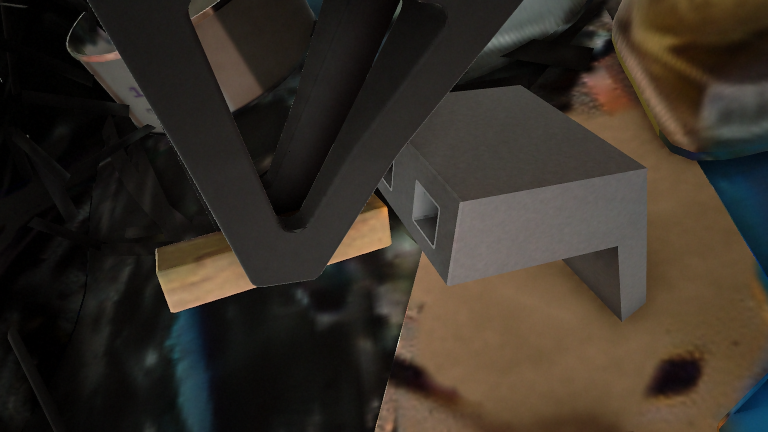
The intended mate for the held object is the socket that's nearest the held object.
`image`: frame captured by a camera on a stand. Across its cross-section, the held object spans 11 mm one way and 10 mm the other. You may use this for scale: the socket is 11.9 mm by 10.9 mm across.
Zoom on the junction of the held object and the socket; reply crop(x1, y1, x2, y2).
crop(320, 150, 470, 300)
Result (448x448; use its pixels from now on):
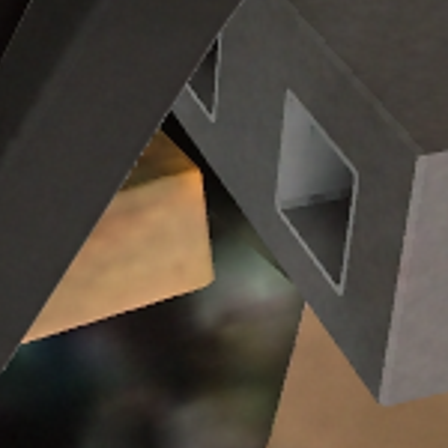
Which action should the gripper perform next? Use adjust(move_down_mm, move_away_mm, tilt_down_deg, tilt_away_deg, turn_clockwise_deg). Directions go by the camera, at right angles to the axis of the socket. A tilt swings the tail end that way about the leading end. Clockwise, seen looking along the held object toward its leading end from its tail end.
adjust(1.3, 0.9, -6, -3, 10)
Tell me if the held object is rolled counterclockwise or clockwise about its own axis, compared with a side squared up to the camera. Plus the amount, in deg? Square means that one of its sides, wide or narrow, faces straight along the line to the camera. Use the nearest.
29 degrees clockwise
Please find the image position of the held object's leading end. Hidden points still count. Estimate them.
[183, 198]
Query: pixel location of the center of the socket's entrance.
[314, 191]
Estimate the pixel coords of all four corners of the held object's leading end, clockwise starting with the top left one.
[149, 114], [203, 168], [217, 286], [165, 226]
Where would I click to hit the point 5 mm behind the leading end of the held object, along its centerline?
[122, 216]
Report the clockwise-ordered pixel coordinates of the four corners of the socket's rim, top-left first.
[289, 95], [355, 175], [339, 290], [278, 206]
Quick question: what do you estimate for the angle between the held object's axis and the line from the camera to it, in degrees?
74
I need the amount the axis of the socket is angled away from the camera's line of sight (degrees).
66
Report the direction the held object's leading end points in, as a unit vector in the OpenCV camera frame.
[0.92, -0.27, 0.28]
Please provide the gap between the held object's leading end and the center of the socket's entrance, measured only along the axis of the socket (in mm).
11.2
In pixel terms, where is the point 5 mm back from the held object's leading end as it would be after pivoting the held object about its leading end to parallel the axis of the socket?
[121, 210]
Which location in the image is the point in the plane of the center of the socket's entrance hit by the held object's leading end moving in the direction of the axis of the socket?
[315, 174]
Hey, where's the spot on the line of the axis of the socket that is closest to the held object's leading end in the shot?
[182, 216]
